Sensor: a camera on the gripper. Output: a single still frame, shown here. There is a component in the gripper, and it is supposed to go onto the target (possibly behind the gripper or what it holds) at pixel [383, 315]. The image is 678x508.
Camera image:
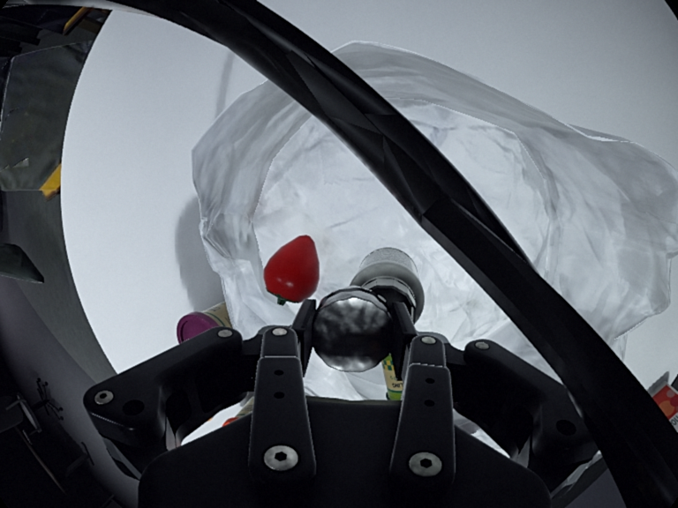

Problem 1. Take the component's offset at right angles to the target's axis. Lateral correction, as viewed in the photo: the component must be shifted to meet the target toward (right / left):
Right
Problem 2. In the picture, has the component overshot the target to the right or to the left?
It has overshot to the left.
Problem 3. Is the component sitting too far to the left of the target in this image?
Yes
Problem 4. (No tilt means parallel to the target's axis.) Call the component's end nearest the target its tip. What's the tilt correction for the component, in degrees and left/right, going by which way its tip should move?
7° right
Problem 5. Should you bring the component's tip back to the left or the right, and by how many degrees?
The right, 7°
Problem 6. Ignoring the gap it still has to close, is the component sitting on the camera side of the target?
No
